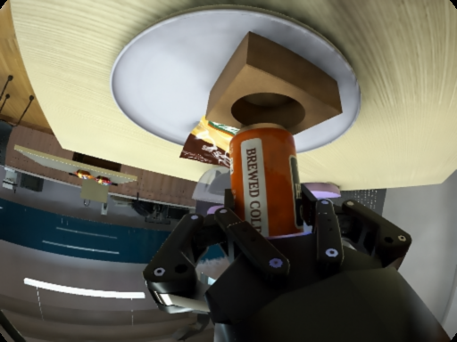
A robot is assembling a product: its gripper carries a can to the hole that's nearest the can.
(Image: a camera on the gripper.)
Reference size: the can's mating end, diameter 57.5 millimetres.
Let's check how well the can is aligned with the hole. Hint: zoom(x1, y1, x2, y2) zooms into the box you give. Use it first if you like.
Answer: zoom(160, 60, 360, 260)
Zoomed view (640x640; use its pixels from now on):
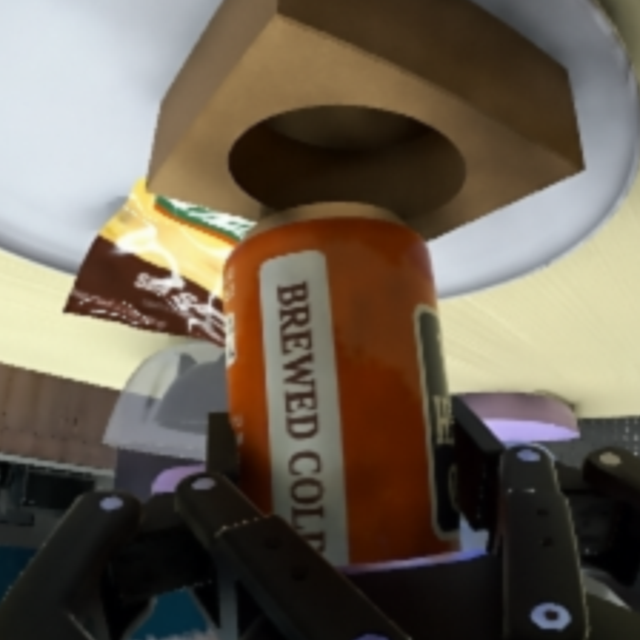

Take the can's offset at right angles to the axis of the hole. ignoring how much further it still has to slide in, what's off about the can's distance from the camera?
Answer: it's too far

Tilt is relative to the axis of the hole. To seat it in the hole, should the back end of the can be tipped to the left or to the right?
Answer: left

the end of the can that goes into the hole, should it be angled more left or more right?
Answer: right

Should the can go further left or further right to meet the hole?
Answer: right

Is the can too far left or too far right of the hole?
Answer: left

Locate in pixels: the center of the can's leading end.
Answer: (323, 238)

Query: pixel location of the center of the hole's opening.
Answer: (347, 174)

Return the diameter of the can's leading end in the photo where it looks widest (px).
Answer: 168 px

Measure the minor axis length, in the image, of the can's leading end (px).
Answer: 67 px

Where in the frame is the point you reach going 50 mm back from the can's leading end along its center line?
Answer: (340, 415)

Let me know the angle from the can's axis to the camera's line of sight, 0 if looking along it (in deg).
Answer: 66°

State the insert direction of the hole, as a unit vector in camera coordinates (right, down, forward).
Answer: [0.11, -0.97, 0.21]

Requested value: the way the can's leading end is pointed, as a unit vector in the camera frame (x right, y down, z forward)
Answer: [-0.05, -0.97, 0.23]

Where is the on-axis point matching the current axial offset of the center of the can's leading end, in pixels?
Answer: (346, 195)

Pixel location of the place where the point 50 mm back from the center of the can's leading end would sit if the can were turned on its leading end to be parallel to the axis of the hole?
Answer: (310, 415)

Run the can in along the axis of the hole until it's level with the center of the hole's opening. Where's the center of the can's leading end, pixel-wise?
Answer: (324, 219)
